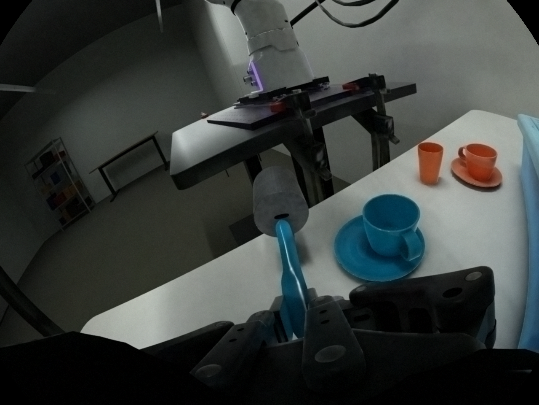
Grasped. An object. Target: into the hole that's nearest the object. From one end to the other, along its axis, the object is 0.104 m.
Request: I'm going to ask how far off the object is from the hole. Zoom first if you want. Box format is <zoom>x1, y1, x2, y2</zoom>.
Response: <zoom>220, 200, 320, 300</zoom>
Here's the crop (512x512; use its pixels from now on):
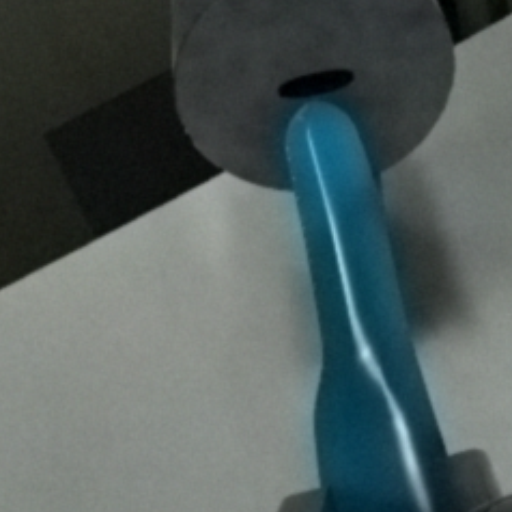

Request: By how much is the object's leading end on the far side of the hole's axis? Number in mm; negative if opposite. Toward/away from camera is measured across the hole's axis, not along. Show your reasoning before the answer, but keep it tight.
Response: Leading end at (313,105), hole at (316,84)
Gap along the axis ≈ 8.2 mm
Pushed straight in, it lands at (307,76)
Its miss has a component of 9.3 px to the near side
Scale that way ≈ 4.9 px/mm
Offset = 9.3 / 4.9 = 1.9 mm
Answer: -1.9

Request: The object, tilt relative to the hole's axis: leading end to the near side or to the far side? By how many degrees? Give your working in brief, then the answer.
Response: If it were straight, the object would be seen about 37° from end-on
It's seen about 48° from end-on
Its back end leans 48 - 37 = 11° to the far side, so its leading end points to the near side
Answer: near side, 11°

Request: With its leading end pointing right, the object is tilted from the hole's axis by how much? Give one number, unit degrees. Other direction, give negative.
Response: -1

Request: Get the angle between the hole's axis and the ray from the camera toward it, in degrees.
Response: 36°

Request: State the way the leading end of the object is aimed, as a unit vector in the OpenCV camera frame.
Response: [-0.13, -0.67, 0.73]

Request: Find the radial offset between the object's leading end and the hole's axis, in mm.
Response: 2.2 mm
